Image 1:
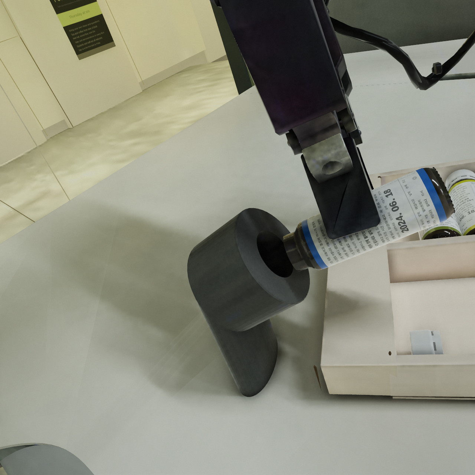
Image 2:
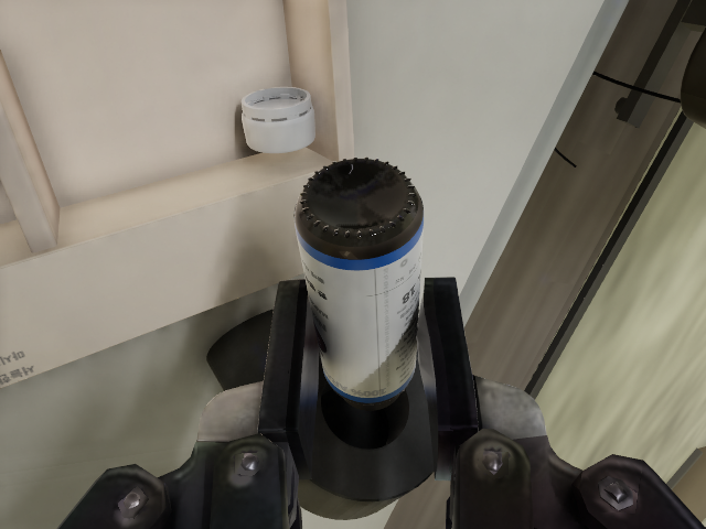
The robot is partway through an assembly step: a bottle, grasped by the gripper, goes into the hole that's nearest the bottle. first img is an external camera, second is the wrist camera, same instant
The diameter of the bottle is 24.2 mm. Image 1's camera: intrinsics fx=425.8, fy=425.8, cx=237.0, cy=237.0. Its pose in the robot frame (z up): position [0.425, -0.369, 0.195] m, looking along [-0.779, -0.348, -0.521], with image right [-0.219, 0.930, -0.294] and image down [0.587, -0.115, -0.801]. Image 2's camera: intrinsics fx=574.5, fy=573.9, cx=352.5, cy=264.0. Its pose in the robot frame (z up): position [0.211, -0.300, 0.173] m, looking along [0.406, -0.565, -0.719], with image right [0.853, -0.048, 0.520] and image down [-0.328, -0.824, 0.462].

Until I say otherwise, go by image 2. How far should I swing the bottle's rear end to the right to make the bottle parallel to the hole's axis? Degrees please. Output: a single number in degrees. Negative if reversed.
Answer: 15
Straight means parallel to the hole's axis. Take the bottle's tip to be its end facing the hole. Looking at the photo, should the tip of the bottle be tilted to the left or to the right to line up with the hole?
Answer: To the left.
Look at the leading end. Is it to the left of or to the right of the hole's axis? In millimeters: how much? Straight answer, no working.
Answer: 0.4 mm left
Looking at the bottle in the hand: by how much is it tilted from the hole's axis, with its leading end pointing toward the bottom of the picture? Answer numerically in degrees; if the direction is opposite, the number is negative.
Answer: 8
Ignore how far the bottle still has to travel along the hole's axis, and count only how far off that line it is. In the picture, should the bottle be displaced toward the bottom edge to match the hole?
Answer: Yes
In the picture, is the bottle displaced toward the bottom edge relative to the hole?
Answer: No
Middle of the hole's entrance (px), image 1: (275, 253)
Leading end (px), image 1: (291, 253)
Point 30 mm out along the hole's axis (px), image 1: (325, 222)
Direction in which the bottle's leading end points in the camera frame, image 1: [-0.86, 0.39, 0.34]
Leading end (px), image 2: (370, 379)
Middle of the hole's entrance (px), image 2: (365, 403)
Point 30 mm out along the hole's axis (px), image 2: (393, 364)
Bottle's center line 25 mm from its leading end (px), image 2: (366, 330)
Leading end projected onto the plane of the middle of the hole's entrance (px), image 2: (364, 388)
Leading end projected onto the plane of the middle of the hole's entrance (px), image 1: (280, 260)
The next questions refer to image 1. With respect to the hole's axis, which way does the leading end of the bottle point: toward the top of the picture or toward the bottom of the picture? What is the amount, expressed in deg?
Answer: 8° up
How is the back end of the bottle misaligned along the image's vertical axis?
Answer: Tilted down
